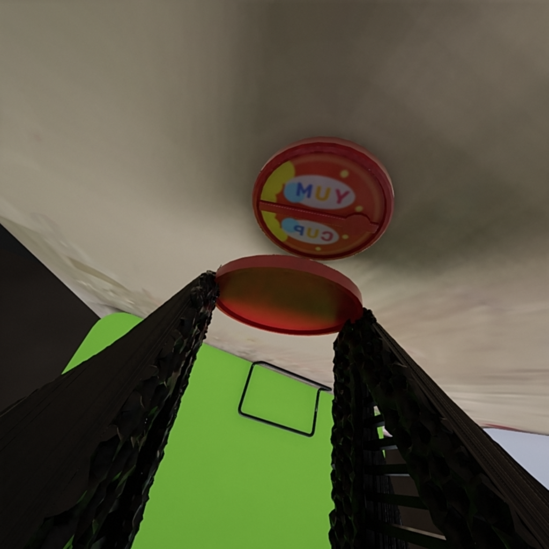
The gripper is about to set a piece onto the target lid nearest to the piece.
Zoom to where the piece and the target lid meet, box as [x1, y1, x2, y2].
[150, 90, 460, 400]
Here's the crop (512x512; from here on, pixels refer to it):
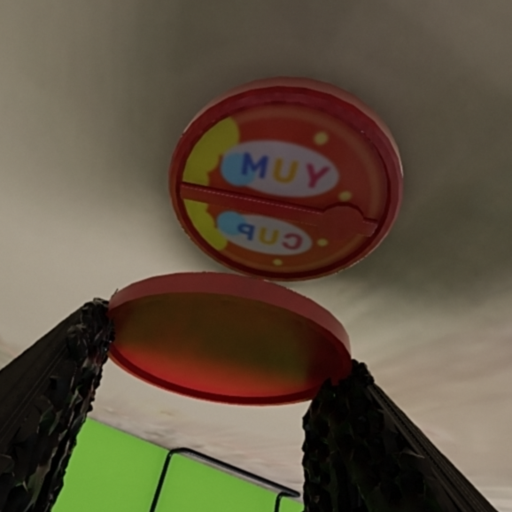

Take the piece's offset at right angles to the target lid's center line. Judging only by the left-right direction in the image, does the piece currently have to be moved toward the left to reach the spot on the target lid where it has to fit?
No

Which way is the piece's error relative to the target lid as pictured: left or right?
Left

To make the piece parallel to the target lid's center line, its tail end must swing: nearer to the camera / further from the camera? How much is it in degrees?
1° nearer

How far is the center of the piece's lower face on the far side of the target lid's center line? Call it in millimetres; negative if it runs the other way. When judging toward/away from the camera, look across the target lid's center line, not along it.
+13.4

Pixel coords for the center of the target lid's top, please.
(273, 210)

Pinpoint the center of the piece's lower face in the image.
(221, 345)

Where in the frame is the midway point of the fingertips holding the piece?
(221, 349)

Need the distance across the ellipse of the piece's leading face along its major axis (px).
248

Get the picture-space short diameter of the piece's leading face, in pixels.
117

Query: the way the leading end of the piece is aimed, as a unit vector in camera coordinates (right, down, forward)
[0.15, -0.83, 0.54]

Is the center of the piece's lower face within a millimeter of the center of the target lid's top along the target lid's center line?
no

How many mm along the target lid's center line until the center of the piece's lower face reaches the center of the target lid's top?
29.0 mm

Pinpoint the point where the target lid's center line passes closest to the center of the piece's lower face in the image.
(248, 316)

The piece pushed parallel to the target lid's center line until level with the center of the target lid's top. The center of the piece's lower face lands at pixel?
(248, 248)

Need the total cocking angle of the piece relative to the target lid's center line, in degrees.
6

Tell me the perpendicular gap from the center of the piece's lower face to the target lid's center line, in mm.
13.9
